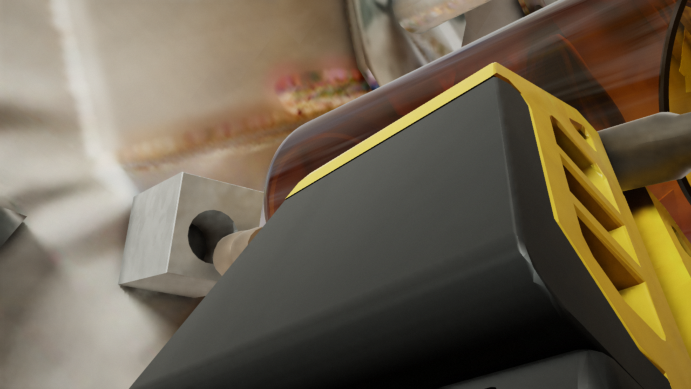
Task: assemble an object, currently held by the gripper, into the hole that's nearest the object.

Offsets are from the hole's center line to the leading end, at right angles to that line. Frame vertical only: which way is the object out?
Toward the bottom
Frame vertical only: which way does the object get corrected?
Toward the top
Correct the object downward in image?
No
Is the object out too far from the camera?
Yes
